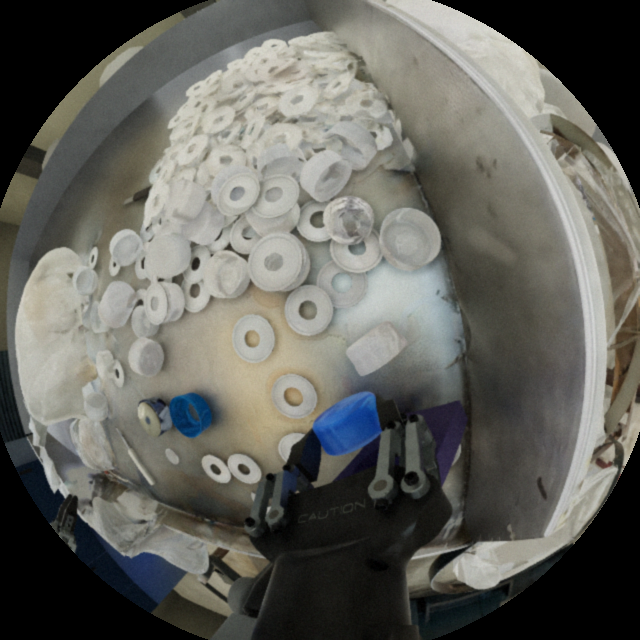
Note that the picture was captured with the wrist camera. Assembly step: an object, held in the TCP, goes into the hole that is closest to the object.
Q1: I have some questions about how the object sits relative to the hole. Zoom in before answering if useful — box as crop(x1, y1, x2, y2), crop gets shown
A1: crop(310, 380, 460, 530)
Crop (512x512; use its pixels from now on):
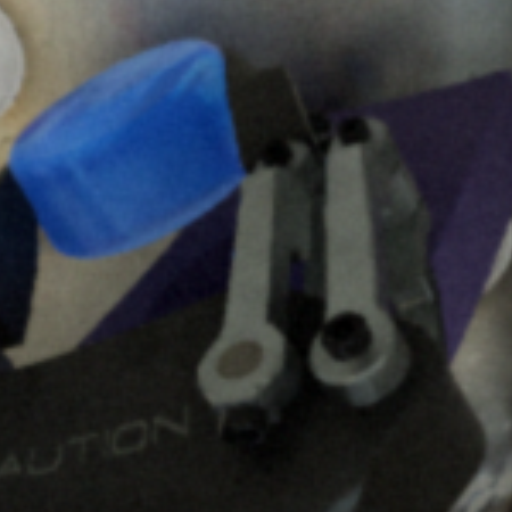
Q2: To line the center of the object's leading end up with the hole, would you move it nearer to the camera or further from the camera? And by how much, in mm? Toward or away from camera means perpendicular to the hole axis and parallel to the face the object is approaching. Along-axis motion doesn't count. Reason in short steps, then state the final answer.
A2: Leading end at (158,182), hole at (254,292)
Gap along the axis ≈ 28.4 mm
Pushed straight in, it lands at (213,266)
Its miss has a component of 43.3 px further from the camera
Scale that way ≈ 2.08 px/mm
Offset = 43.3 / 2.08 = 20.8 mm
=> Nearer, 20.8 mm
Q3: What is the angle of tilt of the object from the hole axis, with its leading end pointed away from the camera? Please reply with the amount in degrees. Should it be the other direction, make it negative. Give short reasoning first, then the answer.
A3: If it were straight, the object would be seen about 67° from end-on
It's seen about 68° from end-on
Its tail end leans 68 - 67 = 1° further from the camera, so its leading end points nearer to the camera
=> -1
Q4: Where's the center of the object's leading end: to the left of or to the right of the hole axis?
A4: Left
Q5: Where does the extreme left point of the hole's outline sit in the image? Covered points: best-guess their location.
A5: (138,359)
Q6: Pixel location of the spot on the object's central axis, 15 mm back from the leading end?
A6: (128,132)
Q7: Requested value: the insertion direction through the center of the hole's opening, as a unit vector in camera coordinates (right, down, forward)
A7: [0.51, 0.85, -0.10]
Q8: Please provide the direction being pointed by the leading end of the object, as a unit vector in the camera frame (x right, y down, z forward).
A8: [0.50, 0.86, -0.11]
